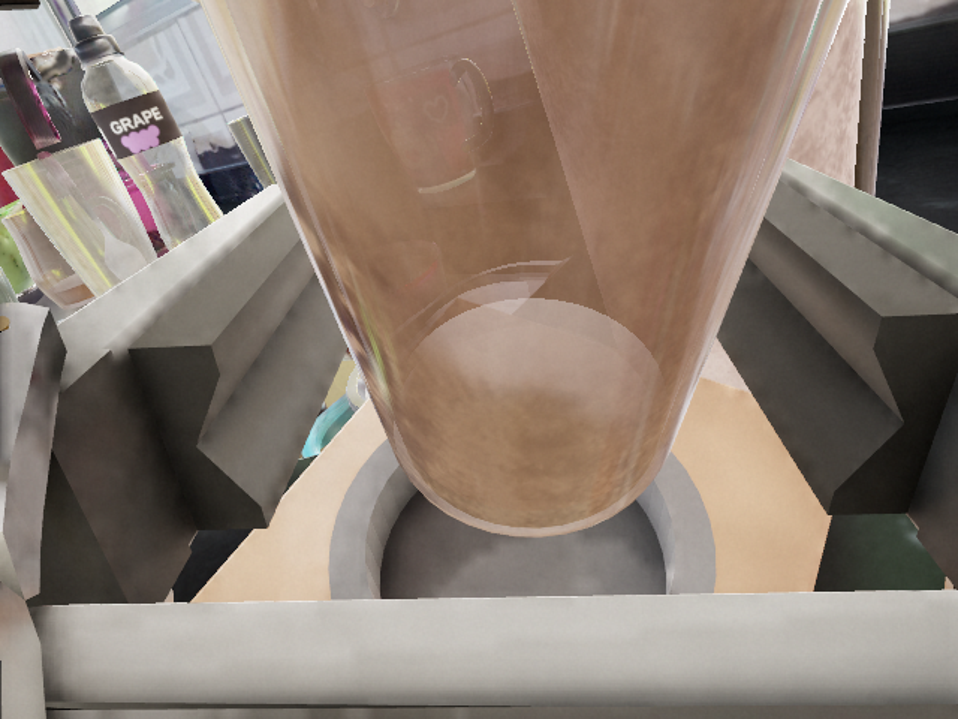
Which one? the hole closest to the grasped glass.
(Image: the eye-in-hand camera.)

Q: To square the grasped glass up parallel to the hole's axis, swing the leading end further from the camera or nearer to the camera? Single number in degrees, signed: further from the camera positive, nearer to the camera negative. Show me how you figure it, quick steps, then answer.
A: Leading end at [529, 413]
50 mm back along its center line: [524, 174]
If it were straight, that would be at [515, 170]
The difference has a component of 4.5 px nearer to the camera
At about 4.11 px/mm, that's 4.5 / 4.11 = 1.1 mm
Its rear end leans asin(1.1 / 50) = 1° that way, so its leading end points further from the camera
So: -1
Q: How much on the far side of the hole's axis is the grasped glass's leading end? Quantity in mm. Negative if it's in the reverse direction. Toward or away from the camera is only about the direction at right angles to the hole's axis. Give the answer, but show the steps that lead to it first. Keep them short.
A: Leading end at [529, 413], hole at [516, 530]
Gap along the axis ≈ 10.4 mm
Pushed straight in, it lands at [531, 446]
Its miss has a component of 82.7 px further from the camera
Scale that way ≈ 4.61 px/mm
Offset = 82.7 / 4.61 = 17.9 mm
So: 17.9
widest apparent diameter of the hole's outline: 310 px
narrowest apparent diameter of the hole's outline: 285 px
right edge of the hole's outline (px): [672, 521]
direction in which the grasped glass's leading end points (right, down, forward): [0.07, 0.67, 0.74]
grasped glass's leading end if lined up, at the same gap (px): [513, 499]
